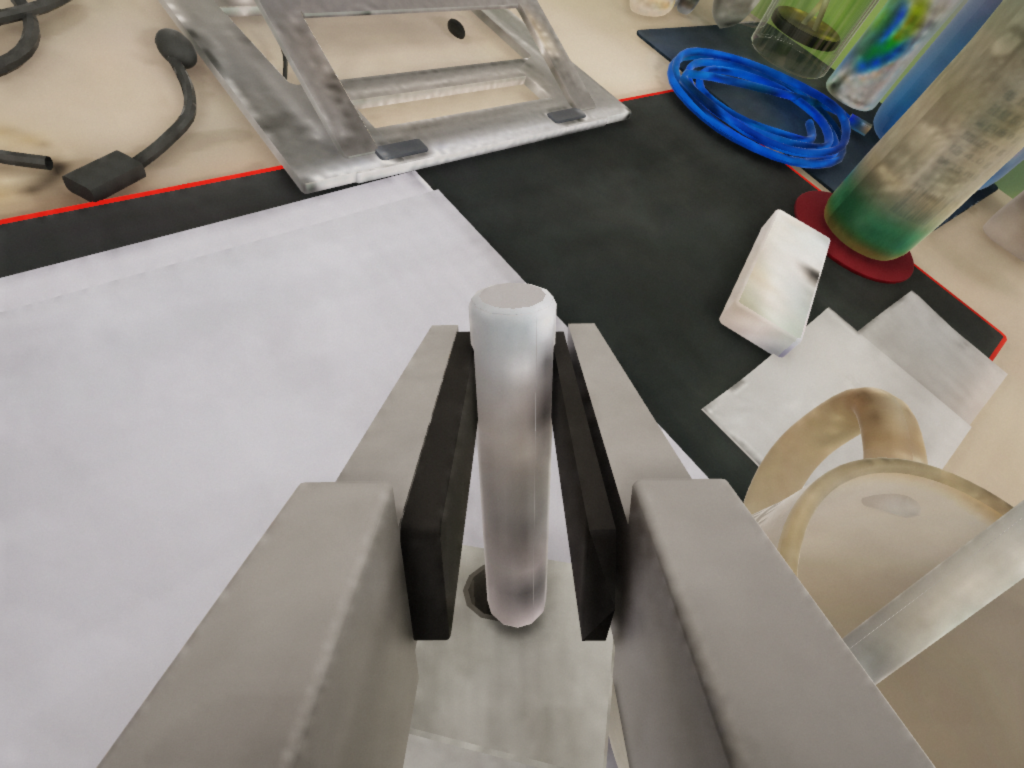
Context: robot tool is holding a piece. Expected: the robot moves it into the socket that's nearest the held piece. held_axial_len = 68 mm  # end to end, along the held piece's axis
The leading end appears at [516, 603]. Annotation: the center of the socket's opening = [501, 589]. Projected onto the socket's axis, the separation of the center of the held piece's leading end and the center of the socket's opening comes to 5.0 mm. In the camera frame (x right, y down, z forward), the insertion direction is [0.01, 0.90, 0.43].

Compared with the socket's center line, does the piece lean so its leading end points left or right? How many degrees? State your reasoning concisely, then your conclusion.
Leading end at [516, 603]
50 mm back along its center line: [513, 402]
If it were straight, that would be at [514, 383]
The difference has a component of 1.9 px left
At about 6.33 px/mm, that's 1.9 / 6.33 = 0.3 mm
Its tail end leans asin(0.3 / 50) = 0° that way
Answer: 0°

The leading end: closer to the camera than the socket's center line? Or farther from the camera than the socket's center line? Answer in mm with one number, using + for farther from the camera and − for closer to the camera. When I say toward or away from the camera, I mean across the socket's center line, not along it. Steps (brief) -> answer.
Leading end at [516, 603], socket at [501, 589]
Gap along the axis ≈ 5.0 mm
Pushed straight in, it lands at [517, 620]
Its miss has a component of 31.7 px closer to the camera
Scale that way ≈ 3.78 px/mm
Offset = 31.7 / 3.78 = 8.4 mm
Answer: -8.4

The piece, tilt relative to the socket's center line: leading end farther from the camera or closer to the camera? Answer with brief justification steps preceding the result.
If it were straight, the piece would be seen about 41° from end-on
It's seen about 34° from end-on
Its tail end leans 41 - 34 = 7° closer to the camera, so its leading end points farther from the camera
Answer: farther

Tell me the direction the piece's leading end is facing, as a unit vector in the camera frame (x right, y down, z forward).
[0.01, 0.84, 0.54]

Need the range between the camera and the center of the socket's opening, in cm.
12.4 cm

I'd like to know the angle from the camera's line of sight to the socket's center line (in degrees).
43

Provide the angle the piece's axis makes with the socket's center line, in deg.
7
